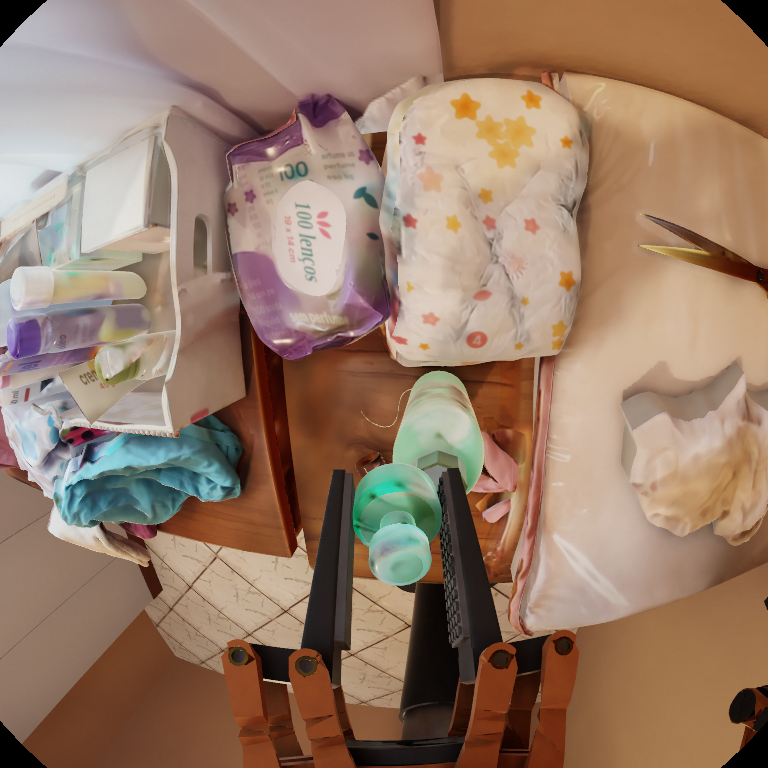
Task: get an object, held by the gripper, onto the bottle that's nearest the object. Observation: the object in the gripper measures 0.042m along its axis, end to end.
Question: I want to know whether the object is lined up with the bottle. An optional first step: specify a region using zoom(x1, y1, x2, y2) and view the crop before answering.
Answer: zoom(300, 390, 530, 620)
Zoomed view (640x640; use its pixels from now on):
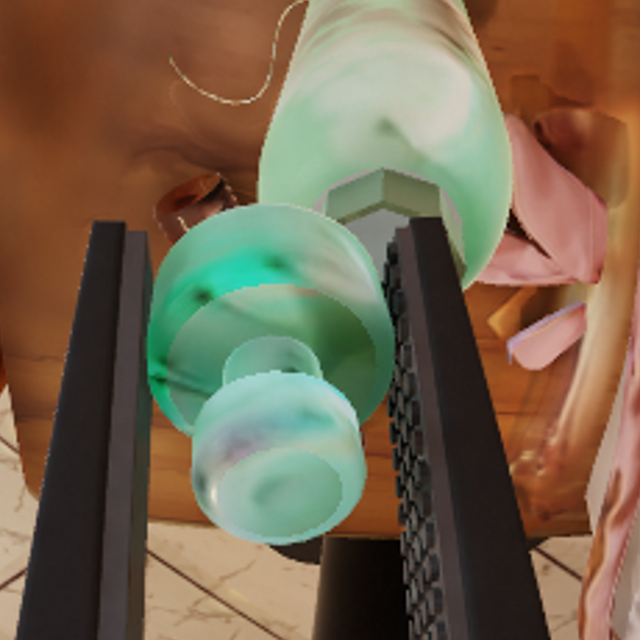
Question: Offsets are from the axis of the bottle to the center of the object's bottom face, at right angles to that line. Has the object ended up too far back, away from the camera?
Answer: No
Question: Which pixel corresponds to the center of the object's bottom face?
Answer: (266, 304)
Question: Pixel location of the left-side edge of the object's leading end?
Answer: (151, 297)
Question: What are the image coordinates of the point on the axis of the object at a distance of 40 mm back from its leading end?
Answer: (279, 482)
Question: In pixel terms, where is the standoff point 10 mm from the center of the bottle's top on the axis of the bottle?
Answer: (384, 302)
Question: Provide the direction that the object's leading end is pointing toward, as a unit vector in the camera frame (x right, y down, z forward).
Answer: [-0.01, -0.21, 0.98]
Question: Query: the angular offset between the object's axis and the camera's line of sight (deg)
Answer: 31.0 deg
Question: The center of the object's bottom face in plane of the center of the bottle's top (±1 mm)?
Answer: No
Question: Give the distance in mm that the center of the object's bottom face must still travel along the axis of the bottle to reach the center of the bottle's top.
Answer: 26.3 mm
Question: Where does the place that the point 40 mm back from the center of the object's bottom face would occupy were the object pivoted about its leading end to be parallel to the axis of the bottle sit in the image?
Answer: (223, 481)
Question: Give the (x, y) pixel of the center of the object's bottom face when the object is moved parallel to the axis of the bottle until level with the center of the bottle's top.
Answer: (285, 225)
